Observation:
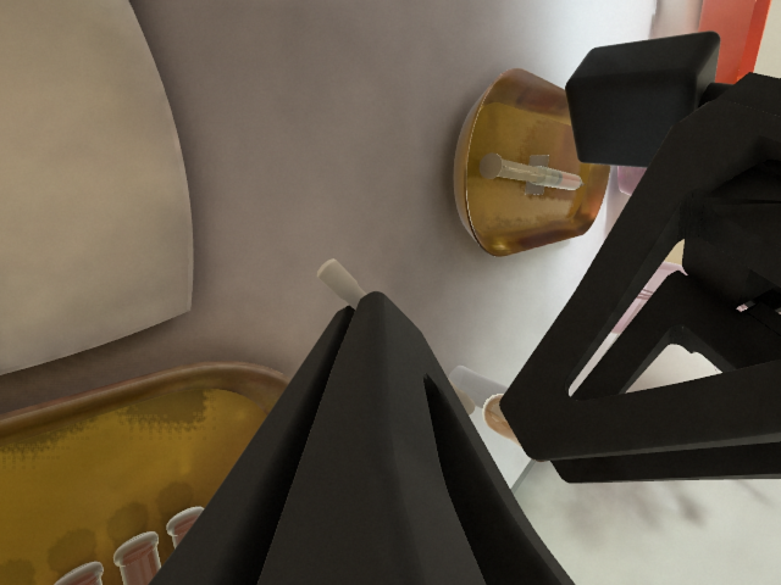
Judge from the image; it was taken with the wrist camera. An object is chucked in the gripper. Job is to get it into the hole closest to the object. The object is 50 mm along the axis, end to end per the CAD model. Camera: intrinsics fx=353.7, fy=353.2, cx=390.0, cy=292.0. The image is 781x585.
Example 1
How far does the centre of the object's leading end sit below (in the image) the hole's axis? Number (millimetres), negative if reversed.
0.8
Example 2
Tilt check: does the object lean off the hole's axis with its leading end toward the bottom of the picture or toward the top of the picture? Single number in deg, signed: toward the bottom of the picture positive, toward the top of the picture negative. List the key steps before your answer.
Leading end at [467, 407]
50 mm back along its center line: [326, 268]
If it were straight, that would be at [315, 305]
The difference has a component of 37.0 px toward the top of the picture
At about 5.64 px/mm, that's 37.0 / 5.64 = 6.6 mm
Its rear end leans asin(6.6 / 50) = 8° that way, so its leading end points toward the bottom of the picture
=> 8
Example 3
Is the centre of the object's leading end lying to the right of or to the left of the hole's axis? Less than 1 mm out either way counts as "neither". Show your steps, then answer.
Leading end at [467, 407], hole at [500, 412]
Gap along the axis ≈ 10.0 mm
Pushed straight in, it lands at [483, 418]
Its miss has a component of 17.7 px to the left
Scale that way ≈ 3.95 px/mm
Offset = 17.7 / 3.95 = 4.5 mm
=> Left
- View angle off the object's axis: 33 deg
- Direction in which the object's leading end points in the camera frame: [0.54, 0.60, 0.59]
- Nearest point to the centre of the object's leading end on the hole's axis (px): [485, 400]
